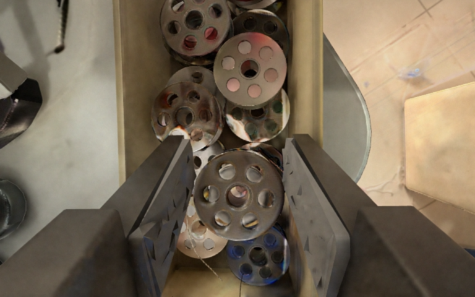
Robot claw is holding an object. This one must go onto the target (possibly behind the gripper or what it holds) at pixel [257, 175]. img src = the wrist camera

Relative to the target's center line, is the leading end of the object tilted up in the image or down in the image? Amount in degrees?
Up, 2°
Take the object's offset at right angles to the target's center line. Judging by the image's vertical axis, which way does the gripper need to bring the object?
Up
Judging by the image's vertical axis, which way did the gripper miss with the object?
Down
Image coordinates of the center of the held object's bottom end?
(239, 188)
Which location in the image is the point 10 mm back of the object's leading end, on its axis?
(238, 195)
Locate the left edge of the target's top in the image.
(224, 174)
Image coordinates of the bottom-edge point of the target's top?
(257, 208)
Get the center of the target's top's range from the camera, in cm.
10.0 cm
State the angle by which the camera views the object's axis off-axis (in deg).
13°
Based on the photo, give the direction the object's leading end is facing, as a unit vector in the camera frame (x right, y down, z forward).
[0.02, -0.06, 1.00]
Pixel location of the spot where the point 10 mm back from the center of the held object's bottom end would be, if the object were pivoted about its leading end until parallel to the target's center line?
(236, 194)
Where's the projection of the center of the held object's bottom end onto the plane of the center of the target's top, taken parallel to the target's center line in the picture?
(242, 179)
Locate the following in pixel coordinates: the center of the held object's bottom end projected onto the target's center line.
(257, 182)
